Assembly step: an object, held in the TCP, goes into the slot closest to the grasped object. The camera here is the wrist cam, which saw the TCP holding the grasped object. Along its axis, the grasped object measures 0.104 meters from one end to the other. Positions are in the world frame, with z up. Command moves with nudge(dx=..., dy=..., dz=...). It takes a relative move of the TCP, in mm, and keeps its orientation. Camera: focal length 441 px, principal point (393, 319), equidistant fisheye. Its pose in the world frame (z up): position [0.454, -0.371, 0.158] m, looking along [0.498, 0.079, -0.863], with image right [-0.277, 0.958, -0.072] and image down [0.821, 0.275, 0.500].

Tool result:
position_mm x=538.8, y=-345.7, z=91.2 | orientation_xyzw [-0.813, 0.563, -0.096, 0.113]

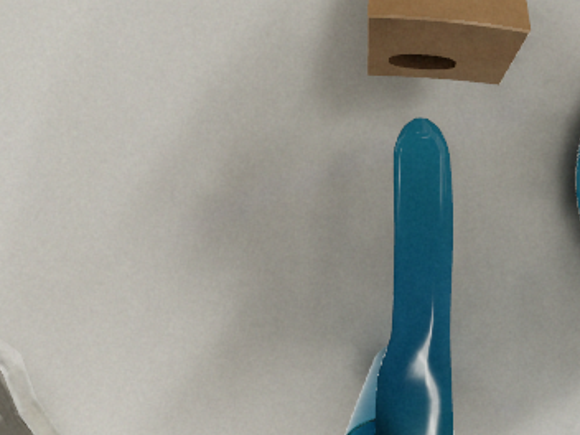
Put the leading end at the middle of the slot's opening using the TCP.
nudge(dx=-12.1, dy=-3.4, dz=-3.4)
